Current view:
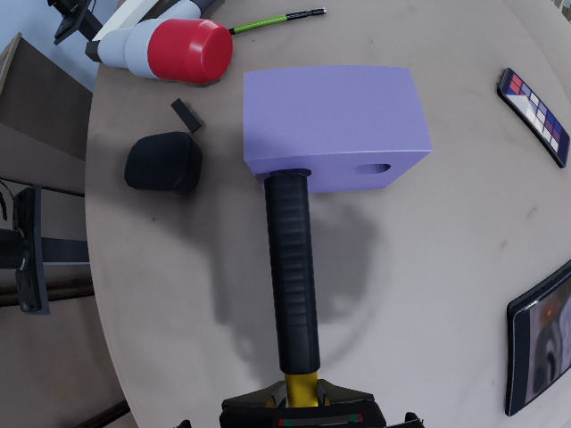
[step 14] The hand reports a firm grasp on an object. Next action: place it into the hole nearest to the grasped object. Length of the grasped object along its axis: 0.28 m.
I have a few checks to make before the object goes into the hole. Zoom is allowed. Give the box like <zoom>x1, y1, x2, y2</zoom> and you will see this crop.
<zoom>160, 120, 380, 340</zoom>
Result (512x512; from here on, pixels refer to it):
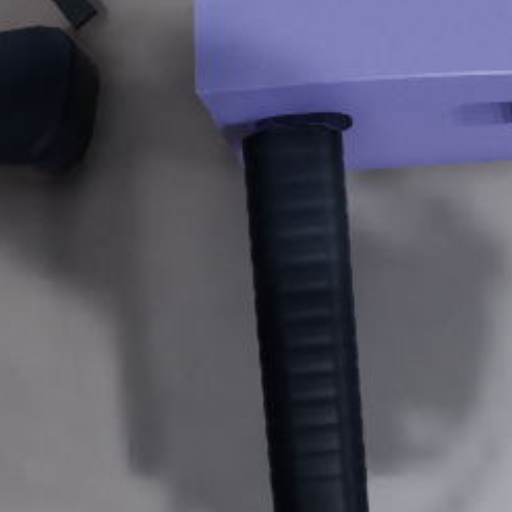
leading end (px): (291, 132)
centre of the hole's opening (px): (302, 126)
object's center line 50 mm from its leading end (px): (305, 307)
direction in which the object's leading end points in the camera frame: [-0.08, -0.99, 0.11]
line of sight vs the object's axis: 75°
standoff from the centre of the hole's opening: 2.7 mm
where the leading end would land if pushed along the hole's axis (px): (290, 123)
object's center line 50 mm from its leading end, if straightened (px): (302, 307)
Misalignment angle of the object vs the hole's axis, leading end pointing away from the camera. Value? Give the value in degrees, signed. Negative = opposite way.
-2
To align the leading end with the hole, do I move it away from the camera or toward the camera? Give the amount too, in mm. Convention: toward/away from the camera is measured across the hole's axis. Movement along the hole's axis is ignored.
away, 3.1 mm
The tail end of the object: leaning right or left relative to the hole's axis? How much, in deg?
right, 1°
